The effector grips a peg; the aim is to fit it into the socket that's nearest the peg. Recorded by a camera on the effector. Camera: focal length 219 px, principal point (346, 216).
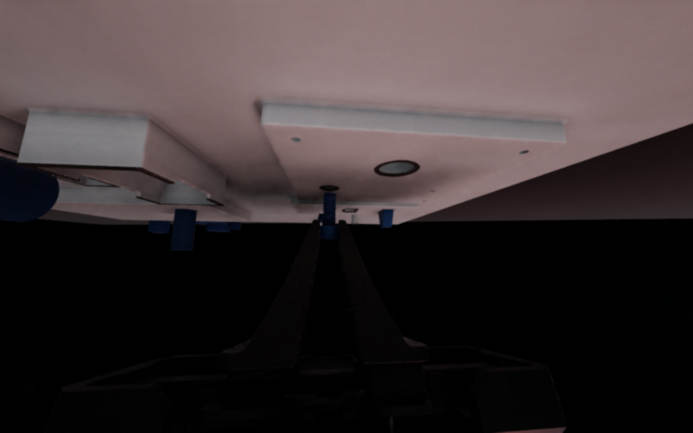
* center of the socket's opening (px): (329, 188)
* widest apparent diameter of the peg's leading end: 13 px
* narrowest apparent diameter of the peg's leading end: 3 px
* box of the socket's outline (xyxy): [322, 186, 336, 190]
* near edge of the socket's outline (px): (329, 186)
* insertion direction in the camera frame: [0.01, -0.99, 0.15]
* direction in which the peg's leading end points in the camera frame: [0.01, -0.99, 0.12]
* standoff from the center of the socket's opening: 4.7 mm
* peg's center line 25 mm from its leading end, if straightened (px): (329, 233)
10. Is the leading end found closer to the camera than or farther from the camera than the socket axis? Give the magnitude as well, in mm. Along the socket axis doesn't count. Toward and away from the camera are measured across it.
Hard to tell from this view: somewhere between 8.0 mm closer and 2.0 mm farther. I'd look again from closer, or from another side.
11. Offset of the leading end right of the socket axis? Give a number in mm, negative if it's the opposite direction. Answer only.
0.4
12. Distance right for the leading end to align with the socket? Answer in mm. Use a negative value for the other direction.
-0.4
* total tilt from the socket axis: 2°
